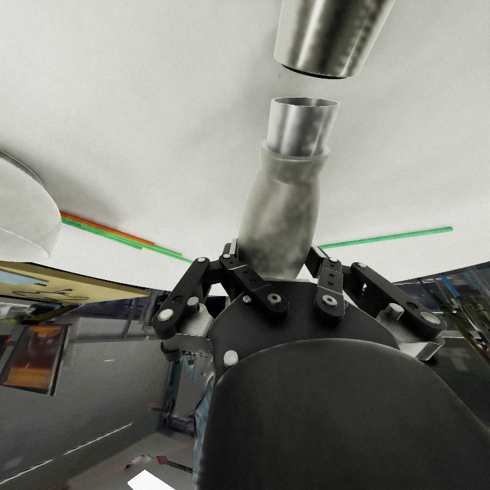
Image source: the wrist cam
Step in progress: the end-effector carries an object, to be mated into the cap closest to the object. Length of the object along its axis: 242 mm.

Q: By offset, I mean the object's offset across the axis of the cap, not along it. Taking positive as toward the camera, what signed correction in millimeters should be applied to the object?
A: -23 mm

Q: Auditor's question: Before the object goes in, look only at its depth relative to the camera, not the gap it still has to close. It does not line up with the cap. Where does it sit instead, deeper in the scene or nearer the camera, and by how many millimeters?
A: Nearer the camera, 23 mm

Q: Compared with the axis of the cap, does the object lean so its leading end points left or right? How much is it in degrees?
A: 6.7° left

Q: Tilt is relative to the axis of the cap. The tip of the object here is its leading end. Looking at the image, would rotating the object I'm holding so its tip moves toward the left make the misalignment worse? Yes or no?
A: Yes

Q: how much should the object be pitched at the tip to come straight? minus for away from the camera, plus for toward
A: +8.7°

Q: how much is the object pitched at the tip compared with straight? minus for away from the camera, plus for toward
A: -8.7°

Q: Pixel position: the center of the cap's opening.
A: (314, 68)

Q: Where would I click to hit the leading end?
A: (304, 101)

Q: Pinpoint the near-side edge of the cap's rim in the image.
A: (311, 76)

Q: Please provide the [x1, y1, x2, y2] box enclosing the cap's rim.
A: [281, 59, 347, 78]

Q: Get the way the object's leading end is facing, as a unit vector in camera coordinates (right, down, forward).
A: [0.01, -0.65, -0.76]

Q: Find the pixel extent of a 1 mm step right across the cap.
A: 2.0

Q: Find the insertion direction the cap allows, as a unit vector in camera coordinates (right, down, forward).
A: [0.08, -0.50, -0.86]

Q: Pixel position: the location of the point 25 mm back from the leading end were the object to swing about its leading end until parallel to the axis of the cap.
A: (287, 154)

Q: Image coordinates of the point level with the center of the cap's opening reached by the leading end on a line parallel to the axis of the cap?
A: (311, 79)

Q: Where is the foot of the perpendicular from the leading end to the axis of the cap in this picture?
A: (308, 87)
